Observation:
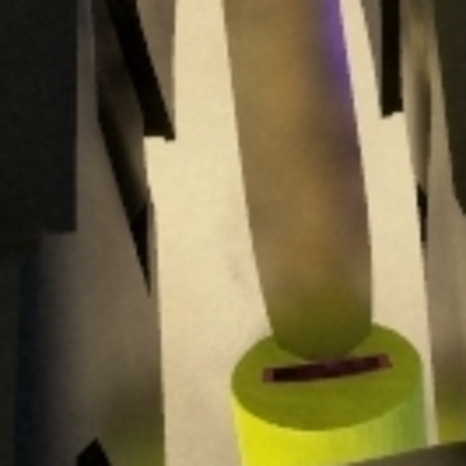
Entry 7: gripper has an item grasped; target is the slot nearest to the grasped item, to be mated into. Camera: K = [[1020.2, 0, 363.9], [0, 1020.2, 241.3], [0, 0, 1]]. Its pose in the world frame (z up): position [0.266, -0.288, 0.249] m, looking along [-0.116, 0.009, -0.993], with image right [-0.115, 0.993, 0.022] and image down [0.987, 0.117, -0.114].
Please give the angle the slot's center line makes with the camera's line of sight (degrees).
55
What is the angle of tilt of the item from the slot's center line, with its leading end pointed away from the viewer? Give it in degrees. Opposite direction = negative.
25
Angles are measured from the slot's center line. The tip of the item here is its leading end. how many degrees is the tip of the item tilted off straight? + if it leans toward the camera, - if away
-25°
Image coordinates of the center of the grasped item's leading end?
(325, 355)
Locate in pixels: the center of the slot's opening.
(326, 370)
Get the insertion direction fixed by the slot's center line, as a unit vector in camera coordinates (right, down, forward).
[0.07, 0.88, 0.47]
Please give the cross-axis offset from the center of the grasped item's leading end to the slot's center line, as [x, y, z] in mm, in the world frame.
[-0.9, -0.4, -1.4]
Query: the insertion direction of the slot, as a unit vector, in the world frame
[0.80, 0.18, -0.57]
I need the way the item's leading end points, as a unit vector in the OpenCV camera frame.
[0.04, 0.60, 0.80]
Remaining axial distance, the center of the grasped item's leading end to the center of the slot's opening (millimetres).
4.3 mm
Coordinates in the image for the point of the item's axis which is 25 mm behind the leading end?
(314, 272)
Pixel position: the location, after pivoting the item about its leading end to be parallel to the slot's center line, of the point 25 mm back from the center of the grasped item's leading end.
(311, 227)
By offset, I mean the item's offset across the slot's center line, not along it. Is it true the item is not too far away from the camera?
Yes
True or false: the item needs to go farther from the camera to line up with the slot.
True
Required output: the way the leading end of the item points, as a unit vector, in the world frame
[0.49, 0.11, -0.86]
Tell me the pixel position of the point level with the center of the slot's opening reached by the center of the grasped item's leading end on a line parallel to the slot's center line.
(327, 375)
